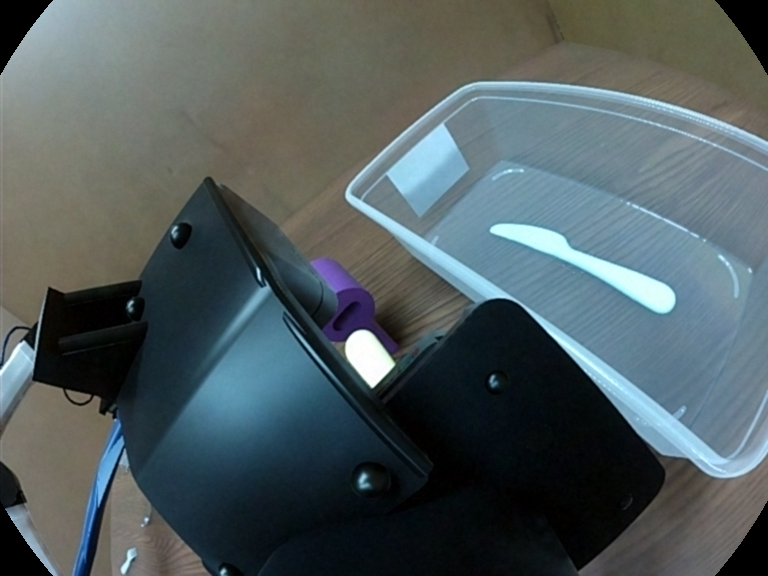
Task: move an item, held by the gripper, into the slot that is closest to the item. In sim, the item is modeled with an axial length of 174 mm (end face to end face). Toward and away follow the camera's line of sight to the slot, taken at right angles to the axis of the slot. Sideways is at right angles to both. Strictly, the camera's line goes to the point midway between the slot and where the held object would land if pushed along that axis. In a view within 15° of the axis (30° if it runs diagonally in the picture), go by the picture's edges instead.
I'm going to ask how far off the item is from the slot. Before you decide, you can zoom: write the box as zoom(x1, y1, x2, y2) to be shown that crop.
zoom(300, 270, 410, 380)
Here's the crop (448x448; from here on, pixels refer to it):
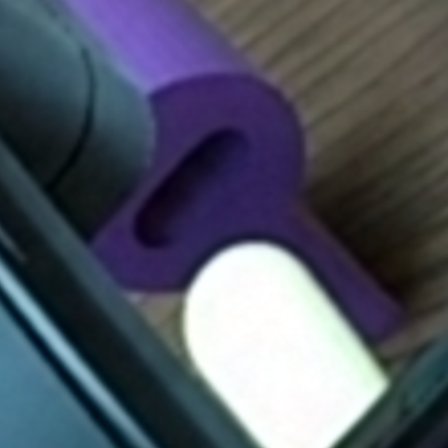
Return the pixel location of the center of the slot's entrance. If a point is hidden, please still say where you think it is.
[192, 189]
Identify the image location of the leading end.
[214, 271]
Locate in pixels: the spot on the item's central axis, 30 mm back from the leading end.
[308, 388]
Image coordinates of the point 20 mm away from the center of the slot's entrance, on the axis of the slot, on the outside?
[242, 252]
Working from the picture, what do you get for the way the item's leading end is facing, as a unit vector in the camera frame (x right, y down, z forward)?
[-0.52, -0.45, 0.73]
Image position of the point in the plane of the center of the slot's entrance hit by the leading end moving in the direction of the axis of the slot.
[161, 200]
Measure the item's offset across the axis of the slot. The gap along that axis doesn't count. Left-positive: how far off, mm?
5.5 mm
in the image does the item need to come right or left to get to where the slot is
right
